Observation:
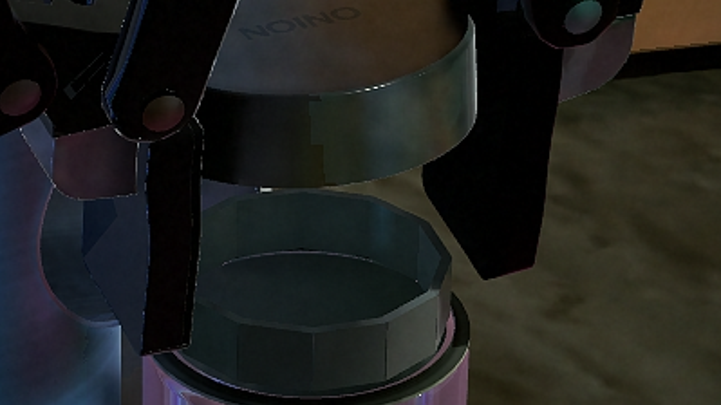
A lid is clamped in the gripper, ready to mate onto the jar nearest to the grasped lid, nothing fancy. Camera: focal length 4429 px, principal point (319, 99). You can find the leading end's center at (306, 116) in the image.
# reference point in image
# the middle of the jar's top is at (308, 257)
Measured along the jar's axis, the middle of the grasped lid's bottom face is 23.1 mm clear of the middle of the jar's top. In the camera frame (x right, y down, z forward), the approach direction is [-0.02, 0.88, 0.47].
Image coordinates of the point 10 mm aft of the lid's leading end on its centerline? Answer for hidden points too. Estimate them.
(302, 44)
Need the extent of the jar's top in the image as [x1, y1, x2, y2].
[165, 187, 449, 331]
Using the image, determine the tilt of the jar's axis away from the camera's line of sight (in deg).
60
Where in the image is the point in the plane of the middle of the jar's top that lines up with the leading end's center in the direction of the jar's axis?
(302, 274)
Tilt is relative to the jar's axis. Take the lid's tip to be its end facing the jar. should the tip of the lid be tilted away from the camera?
yes
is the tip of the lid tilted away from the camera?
no
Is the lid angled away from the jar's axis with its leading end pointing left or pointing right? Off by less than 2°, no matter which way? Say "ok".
right
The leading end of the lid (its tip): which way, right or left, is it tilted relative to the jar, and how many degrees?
Right, 4°
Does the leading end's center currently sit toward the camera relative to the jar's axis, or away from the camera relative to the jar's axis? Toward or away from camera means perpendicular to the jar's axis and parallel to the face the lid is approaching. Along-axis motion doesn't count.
toward
